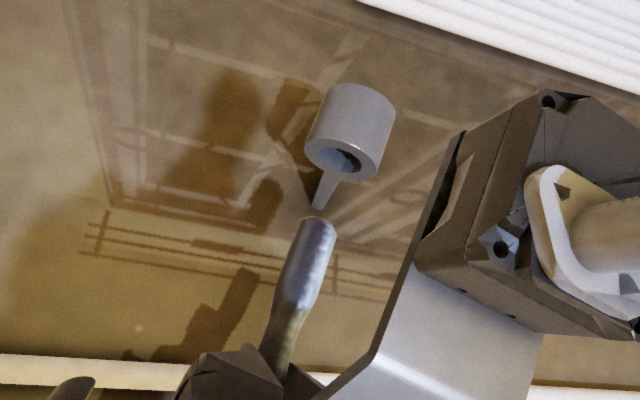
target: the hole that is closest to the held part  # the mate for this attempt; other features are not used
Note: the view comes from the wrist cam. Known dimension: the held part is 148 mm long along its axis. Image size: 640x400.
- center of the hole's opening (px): (339, 160)
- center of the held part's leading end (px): (319, 225)
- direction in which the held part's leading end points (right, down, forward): [0.28, -0.79, 0.55]
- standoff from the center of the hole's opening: 33.4 mm
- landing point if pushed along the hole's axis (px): (344, 158)
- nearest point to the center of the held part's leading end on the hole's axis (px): (314, 226)

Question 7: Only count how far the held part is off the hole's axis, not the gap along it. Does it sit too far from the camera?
No.

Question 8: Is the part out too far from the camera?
No

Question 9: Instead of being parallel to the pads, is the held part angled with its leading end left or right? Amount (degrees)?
2 deg left

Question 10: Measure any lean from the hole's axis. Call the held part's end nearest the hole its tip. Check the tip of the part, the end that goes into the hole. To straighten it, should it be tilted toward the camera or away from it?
Toward the camera

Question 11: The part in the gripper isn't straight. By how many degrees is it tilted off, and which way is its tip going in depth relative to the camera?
12°, tip away from the camera

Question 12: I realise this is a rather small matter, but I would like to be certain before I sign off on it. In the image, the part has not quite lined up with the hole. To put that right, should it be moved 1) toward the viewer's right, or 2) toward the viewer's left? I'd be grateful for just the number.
2

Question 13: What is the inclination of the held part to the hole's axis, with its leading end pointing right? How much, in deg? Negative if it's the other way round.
-1
